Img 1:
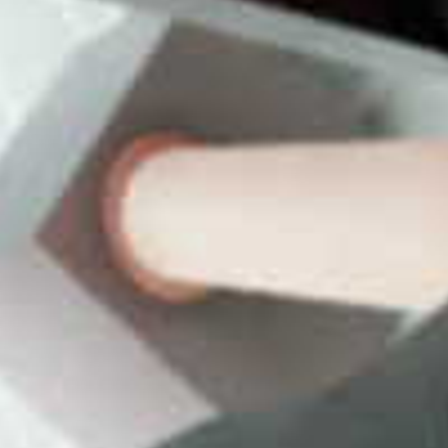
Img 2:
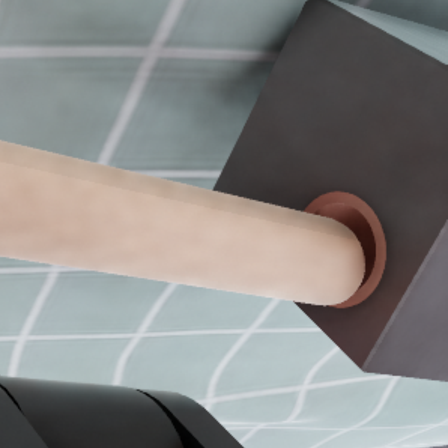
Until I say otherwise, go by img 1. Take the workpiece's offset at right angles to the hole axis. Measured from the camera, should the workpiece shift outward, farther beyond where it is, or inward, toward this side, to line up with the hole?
Outward
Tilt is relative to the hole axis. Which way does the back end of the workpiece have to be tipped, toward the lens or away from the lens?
Away from the lens
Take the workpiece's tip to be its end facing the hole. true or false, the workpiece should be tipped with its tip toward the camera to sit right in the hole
true
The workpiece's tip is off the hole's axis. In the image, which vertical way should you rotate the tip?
Down
